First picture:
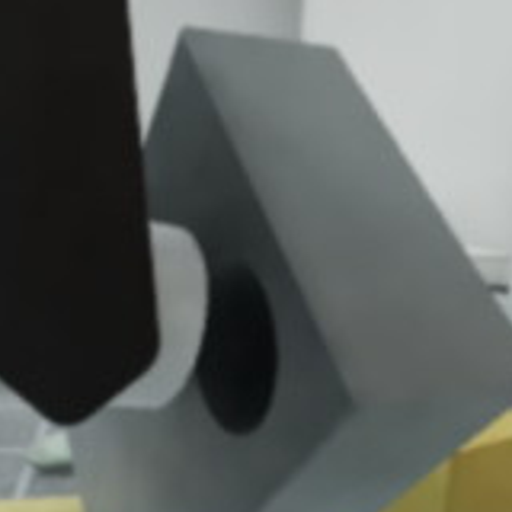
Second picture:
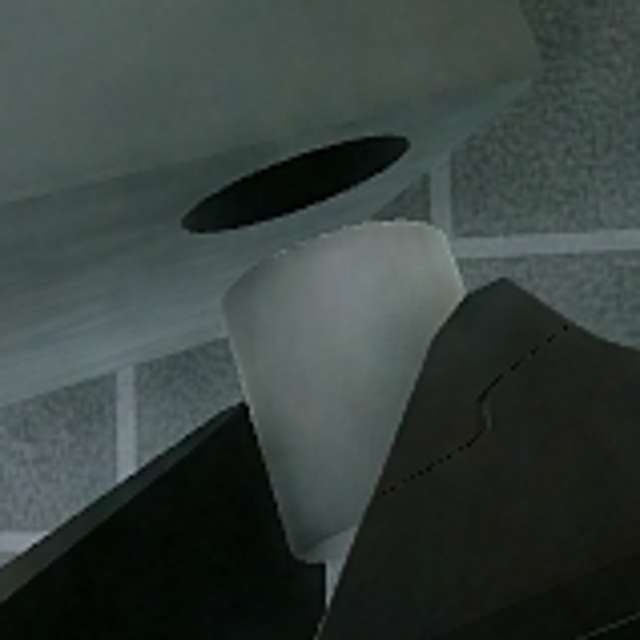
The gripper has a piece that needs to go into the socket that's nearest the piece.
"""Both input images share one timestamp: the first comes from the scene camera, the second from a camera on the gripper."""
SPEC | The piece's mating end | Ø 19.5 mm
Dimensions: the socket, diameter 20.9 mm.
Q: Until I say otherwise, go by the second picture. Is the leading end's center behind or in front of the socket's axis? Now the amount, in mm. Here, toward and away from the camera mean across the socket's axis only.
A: In front, 5 mm
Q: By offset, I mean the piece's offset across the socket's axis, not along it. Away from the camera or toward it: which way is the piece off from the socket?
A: toward
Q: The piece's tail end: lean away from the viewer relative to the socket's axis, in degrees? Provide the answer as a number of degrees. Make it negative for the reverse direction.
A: -10.5
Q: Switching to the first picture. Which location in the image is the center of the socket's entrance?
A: (229, 346)
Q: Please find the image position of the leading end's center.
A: (163, 317)
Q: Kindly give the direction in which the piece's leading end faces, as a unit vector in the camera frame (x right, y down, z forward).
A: [0.87, 0.13, 0.48]
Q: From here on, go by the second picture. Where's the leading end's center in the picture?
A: (333, 273)
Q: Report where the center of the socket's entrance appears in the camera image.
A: (297, 185)
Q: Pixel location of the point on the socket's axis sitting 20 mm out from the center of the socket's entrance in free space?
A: (378, 404)
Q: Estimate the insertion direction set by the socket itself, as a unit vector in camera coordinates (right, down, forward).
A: [-0.36, -0.91, 0.19]
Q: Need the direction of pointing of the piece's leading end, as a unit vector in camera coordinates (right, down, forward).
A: [-0.31, -0.88, 0.37]
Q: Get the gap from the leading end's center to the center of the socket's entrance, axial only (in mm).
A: 9 mm
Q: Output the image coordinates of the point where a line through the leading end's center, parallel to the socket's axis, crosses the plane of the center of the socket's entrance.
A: (296, 173)
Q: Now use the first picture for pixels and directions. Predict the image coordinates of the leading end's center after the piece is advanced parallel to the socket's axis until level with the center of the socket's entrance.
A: (238, 312)
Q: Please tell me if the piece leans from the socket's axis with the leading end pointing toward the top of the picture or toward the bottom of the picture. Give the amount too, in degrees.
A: Down, 10.5°
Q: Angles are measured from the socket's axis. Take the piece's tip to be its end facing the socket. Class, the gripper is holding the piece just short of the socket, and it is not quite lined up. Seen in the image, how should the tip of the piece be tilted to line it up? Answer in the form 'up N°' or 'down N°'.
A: up 10.5°
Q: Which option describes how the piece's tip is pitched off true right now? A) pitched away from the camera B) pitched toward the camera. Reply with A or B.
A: A
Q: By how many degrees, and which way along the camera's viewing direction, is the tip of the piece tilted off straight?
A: 2.9° away from the camera
